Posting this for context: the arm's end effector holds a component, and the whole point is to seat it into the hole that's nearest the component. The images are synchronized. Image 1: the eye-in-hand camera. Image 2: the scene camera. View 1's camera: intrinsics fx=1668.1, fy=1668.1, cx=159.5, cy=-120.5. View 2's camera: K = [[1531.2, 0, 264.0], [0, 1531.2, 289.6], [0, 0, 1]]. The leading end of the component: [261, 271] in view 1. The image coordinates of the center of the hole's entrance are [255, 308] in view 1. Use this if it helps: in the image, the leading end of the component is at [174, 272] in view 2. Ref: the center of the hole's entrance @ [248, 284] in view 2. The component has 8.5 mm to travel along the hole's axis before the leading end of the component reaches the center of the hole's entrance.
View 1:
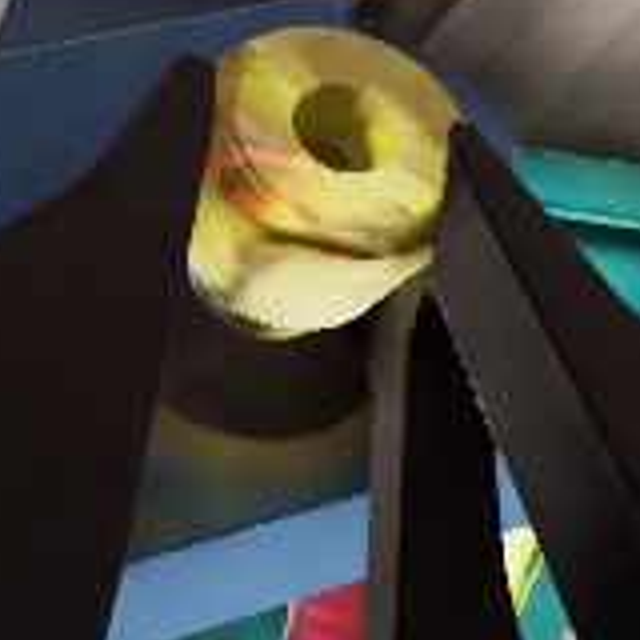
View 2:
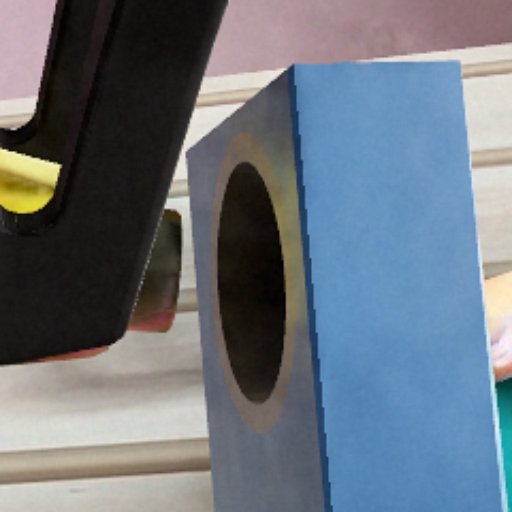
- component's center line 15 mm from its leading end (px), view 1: [314, 180]
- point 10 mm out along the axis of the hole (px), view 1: [272, 242]
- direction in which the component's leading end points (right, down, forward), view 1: [-0.25, 0.67, 0.70]
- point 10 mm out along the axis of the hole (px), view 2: [159, 290]
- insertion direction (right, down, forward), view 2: [0.96, -0.06, 0.28]
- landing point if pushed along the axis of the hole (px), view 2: [251, 268]
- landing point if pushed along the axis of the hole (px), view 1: [248, 326]

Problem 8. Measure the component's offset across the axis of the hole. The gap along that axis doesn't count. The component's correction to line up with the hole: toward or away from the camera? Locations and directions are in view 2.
Away

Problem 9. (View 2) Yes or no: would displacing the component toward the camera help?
No

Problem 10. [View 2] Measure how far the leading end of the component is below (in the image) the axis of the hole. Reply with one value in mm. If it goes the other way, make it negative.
-1.7

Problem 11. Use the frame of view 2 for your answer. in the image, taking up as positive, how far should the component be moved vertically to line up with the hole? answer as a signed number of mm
-1.7 mm

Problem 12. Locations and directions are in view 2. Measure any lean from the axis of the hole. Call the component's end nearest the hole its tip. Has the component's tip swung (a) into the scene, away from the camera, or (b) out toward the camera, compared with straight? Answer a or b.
b

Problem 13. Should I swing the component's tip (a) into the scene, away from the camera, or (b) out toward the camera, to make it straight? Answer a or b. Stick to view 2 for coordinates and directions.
a

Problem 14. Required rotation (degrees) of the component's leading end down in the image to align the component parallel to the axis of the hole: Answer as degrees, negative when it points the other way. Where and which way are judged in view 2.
-7

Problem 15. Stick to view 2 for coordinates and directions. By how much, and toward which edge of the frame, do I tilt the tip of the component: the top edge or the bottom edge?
7° toward the top edge
